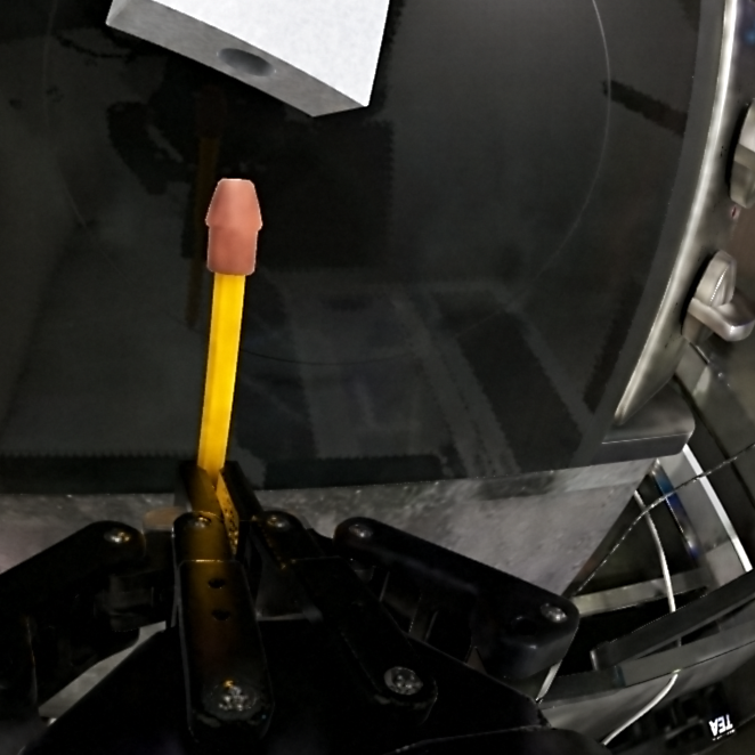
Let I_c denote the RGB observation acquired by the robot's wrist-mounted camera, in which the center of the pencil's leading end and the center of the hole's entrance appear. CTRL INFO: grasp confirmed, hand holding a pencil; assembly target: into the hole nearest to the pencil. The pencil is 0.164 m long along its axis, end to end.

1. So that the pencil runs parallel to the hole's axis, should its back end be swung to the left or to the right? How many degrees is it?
12.8° left
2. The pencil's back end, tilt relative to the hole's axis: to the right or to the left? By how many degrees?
12.8° right
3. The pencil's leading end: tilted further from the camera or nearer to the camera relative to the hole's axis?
Nearer
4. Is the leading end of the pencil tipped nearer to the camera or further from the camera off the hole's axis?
Nearer
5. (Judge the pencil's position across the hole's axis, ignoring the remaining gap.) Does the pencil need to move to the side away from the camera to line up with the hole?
No
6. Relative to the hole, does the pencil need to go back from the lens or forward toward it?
Forward toward the lens, 2 mm.
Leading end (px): (236, 179)
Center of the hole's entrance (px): (246, 62)
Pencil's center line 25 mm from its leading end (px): (229, 280)
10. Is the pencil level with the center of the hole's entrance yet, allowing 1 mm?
No
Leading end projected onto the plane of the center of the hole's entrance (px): (266, 71)
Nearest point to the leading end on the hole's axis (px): (215, 171)
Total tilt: 19.8°
